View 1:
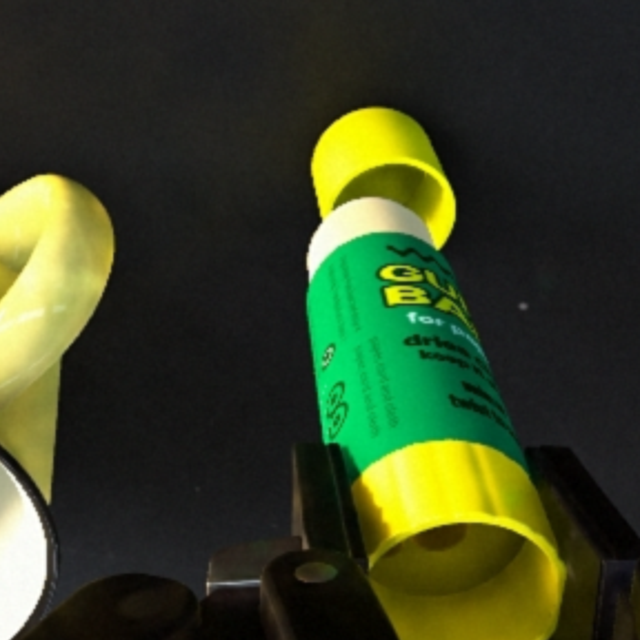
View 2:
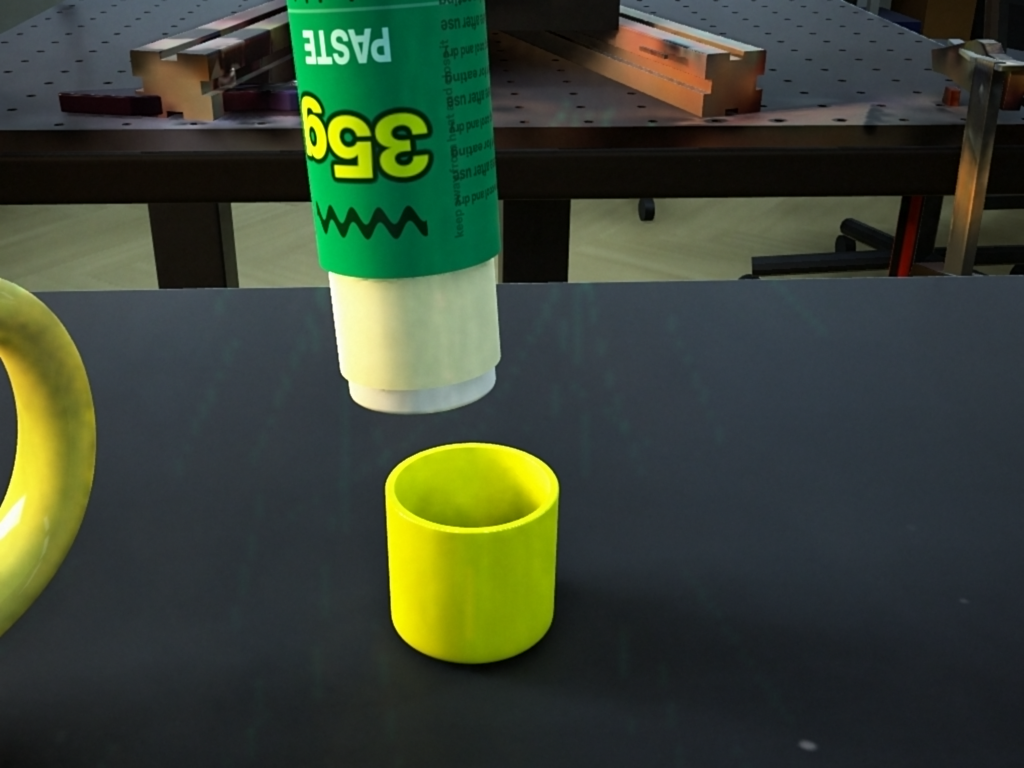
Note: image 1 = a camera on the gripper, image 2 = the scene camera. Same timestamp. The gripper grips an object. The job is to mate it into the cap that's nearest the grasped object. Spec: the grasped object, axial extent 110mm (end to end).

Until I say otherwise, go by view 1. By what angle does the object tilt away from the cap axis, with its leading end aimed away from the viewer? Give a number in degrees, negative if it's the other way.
7
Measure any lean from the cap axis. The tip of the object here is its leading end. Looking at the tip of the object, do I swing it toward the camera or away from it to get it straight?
Toward
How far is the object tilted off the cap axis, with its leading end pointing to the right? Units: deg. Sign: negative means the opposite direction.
1
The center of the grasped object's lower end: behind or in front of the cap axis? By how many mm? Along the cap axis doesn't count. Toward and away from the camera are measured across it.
5.2 mm in front
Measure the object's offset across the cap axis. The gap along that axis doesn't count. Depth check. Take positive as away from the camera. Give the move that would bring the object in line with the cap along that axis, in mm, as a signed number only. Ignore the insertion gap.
+5.2
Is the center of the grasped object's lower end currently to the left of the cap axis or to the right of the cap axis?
left
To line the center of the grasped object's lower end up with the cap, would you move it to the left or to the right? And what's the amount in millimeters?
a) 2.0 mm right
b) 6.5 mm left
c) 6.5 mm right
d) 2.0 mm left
c
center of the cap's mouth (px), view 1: (390, 217)
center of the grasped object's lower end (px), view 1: (369, 249)
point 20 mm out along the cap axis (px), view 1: (405, 263)
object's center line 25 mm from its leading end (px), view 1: (382, 303)
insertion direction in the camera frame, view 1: [-0.11, -0.59, 0.80]
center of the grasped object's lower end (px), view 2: (423, 388)
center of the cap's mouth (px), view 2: (472, 485)
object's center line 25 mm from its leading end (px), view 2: (409, 245)
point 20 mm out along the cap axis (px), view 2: (471, 383)
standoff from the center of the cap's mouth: 18.7 mm
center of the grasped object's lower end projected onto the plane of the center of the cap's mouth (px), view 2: (425, 482)
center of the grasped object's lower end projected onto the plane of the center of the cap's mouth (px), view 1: (357, 207)
